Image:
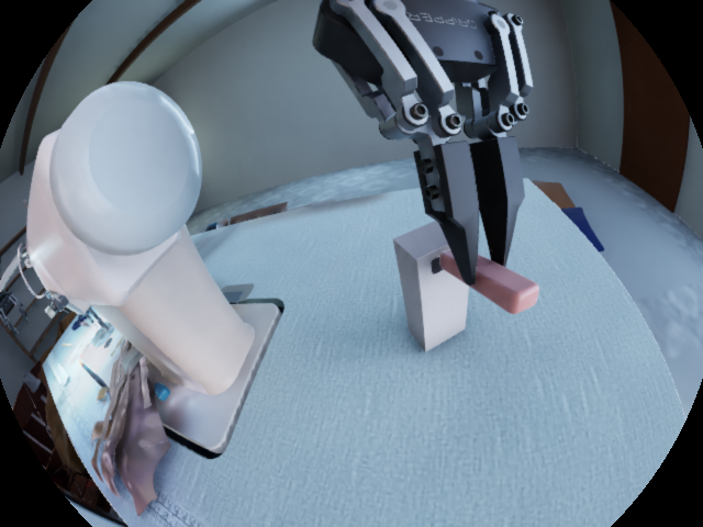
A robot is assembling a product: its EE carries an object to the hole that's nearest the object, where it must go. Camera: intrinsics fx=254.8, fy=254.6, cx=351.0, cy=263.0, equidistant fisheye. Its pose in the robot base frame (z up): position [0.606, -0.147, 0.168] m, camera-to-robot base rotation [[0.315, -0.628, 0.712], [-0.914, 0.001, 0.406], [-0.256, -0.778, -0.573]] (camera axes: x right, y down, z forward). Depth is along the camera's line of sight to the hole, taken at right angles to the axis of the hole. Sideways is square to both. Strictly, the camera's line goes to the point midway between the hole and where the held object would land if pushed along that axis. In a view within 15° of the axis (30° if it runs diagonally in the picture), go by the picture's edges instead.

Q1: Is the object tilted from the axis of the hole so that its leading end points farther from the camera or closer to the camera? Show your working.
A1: If it were straight, the object would be seen about 51° from end-on
It's seen about 39° from end-on
Its tail end leans 51 - 39 = 12° closer to the camera, so its leading end points farther from the camera
Answer: Farther

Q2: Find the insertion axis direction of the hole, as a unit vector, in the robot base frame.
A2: [0.77, 0.64, 0.00]

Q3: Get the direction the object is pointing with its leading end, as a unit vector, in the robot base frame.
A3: [0.78, 0.58, -0.22]

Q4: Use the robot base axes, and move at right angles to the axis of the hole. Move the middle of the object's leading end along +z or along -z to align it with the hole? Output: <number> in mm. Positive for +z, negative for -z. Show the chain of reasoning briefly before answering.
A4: Move down in the image ≈ 3.9 mm, along [-0.50, 0.61, -0.61]
Move farther from the camera ≈ 0.3 mm, along [0.39, -0.47, -0.79]
z: 3.9 × -0.61 + 0.3 × -0.79 = -2.6 mm
Answer: -2.6

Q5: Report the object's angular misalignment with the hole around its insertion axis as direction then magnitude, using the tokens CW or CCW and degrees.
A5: CW 11

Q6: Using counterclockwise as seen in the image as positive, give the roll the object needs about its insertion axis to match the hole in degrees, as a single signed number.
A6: 11

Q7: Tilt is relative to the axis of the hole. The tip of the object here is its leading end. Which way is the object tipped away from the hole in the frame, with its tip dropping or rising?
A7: dropping

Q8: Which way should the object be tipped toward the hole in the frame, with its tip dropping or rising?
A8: rising

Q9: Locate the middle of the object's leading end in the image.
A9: [450, 256]

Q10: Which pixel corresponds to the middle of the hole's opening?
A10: [444, 261]

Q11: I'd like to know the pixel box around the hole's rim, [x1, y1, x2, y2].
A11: [430, 246, 457, 275]

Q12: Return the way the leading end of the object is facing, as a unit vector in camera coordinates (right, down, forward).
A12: [-0.23, -0.32, 0.92]

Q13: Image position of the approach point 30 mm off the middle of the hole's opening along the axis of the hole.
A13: [480, 290]

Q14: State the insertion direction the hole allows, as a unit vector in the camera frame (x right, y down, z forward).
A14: [-0.34, -0.48, 0.81]

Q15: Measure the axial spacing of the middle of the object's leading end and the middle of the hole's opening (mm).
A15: 1.4 mm

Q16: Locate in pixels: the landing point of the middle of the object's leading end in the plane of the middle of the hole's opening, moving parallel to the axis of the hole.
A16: [448, 255]
